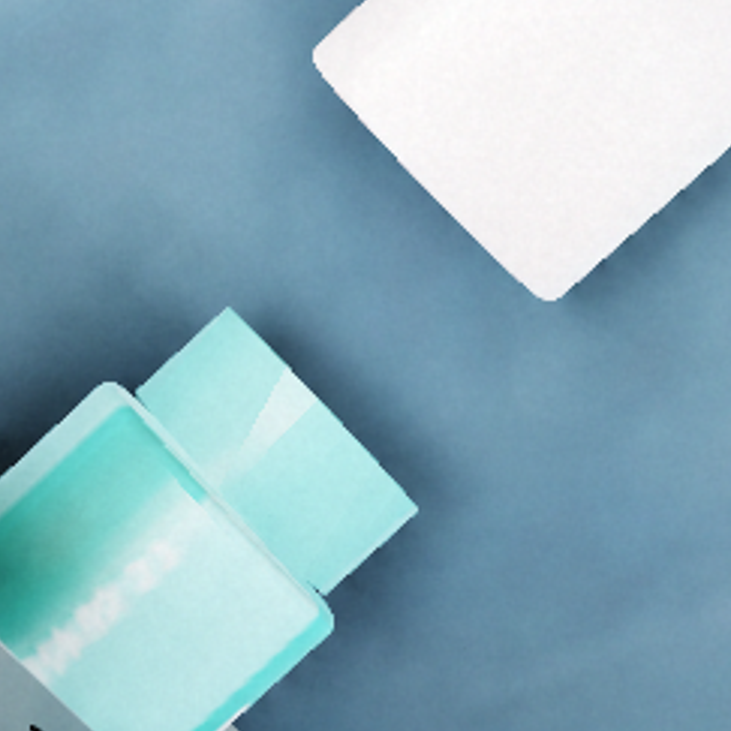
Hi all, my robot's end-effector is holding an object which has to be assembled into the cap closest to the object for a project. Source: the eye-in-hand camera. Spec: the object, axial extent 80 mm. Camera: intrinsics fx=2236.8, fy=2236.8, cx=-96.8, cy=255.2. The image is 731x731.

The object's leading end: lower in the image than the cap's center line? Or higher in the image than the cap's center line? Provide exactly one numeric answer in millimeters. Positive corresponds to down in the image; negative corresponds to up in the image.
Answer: 7.3
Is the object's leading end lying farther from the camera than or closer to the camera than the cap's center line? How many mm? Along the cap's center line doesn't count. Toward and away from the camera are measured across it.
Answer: Hard to tell from this view: somewhere between 3.0 mm closer and 17.0 mm farther. A closer look or another angle would help.
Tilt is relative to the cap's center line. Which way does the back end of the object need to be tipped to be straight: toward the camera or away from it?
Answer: The back end needs to be tipped away from the camera.
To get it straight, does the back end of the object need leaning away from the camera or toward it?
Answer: Away from the camera
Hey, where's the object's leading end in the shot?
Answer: [322, 406]
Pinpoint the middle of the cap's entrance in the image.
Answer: [427, 179]
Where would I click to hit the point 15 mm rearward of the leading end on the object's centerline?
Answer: [178, 539]
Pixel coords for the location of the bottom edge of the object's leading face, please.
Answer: [420, 508]
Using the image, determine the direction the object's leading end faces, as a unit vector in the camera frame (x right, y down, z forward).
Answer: [0.72, -0.69, -0.08]
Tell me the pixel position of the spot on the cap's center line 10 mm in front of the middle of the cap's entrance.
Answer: [328, 269]
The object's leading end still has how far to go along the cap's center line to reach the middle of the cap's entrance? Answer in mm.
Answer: 17.5 mm
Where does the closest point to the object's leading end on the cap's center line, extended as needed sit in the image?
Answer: [256, 335]
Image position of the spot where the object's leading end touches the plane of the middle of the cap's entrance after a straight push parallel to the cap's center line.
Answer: [496, 250]
